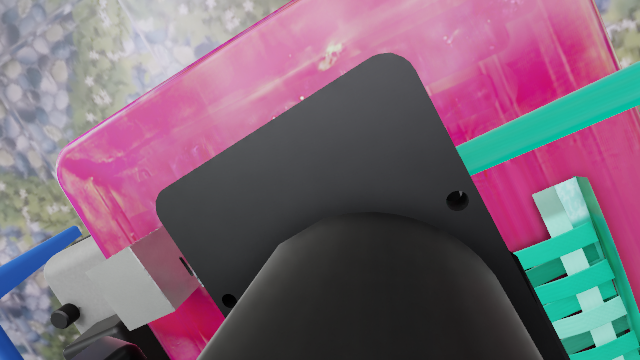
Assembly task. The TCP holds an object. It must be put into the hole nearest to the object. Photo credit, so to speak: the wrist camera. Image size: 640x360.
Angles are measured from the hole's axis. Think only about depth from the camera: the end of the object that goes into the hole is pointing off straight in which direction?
Away from the camera
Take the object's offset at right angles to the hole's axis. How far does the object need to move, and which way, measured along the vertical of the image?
10.9 mm toward the top
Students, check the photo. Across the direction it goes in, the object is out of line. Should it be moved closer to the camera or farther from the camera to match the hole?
Farther
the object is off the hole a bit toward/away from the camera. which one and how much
toward, 2.3 mm
